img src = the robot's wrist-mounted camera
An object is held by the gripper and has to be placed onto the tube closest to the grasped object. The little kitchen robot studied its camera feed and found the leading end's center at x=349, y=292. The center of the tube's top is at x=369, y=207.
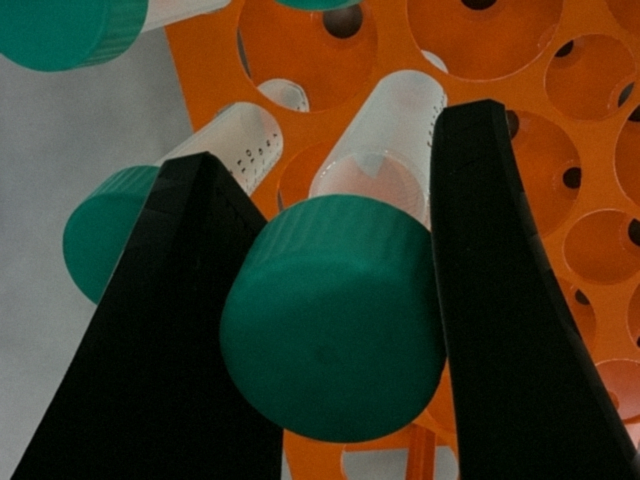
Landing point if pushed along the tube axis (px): x=376, y=209
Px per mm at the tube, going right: 7.7
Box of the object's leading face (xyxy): [246, 192, 458, 380]
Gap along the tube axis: 24.2 mm
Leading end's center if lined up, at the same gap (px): x=340, y=289
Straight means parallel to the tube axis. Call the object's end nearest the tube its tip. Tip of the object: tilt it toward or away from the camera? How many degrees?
Away, 3°
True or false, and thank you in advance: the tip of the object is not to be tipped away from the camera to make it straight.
False
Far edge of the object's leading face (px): x=320, y=373
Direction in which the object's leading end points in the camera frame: [0.21, -0.43, 0.88]
